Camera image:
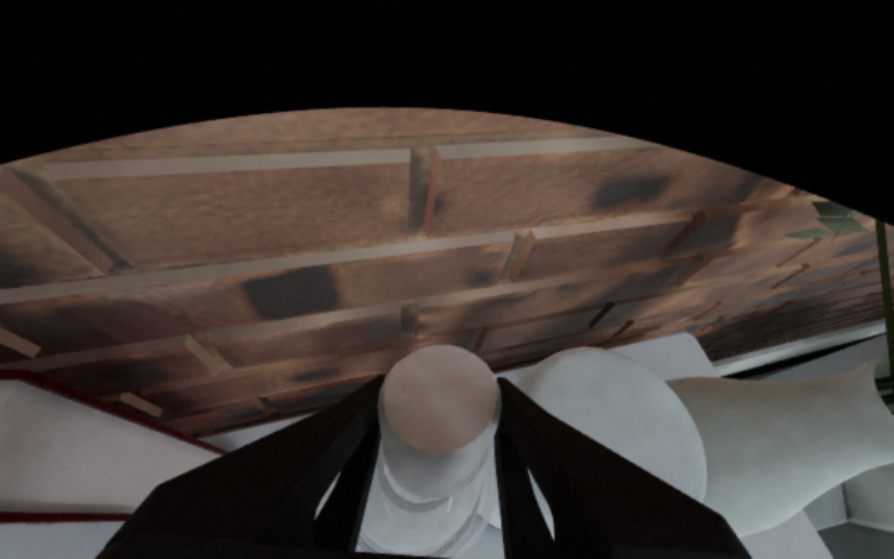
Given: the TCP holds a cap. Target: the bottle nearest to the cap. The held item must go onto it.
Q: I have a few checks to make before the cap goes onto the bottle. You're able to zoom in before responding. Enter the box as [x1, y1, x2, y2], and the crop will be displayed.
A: [280, 300, 510, 530]
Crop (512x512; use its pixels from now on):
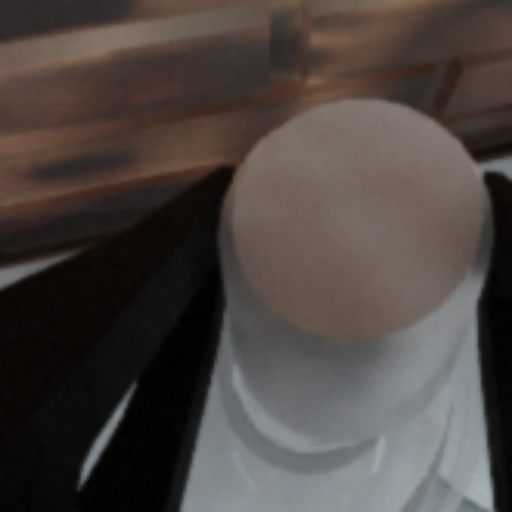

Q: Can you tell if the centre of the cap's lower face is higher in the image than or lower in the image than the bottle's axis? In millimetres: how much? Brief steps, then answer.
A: Lower end at (349, 305), bottle at (330, 329)
Gap along the axis ≈ 8.1 mm
Pushed straight on, it lands at (344, 314)
Its miss has a component of 15.2 px up in the image
Scale that way ≈ 6.78 px/mm
Offset = 15.2 / 6.78 = 2.2 mm
=> 2.2 mm higher

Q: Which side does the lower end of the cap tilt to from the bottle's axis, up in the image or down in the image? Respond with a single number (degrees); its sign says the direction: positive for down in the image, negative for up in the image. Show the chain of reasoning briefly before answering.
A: Lower end at (349, 305)
20 mm back along its center line: (355, 242)
If it were straight, that would be at (366, 278)
The difference has a component of 36.7 px up in the image
At about 7.79 px/mm, that's 36.7 / 7.79 = 4.7 mm
Its tail end leans asin(4.7 / 20) = 14° that way, so its lower end points down in the image
=> 14

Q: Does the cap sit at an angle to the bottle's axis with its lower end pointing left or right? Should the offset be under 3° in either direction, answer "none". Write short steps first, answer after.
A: Lower end at (349, 305)
20 mm back along its center line: (355, 242)
If it were straight, that would be at (366, 278)
The difference has a component of 11.5 px left
At about 7.37 px/mm, that's 11.5 / 7.37 = 1.6 mm
Its tail end leans asin(1.6 / 20) = 5° that way, so its lower end points right
=> right

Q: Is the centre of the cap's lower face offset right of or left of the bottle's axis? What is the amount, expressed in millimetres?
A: 2.1 mm right
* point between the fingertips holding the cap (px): (358, 206)
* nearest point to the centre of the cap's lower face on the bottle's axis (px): (335, 320)
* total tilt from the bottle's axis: 14°
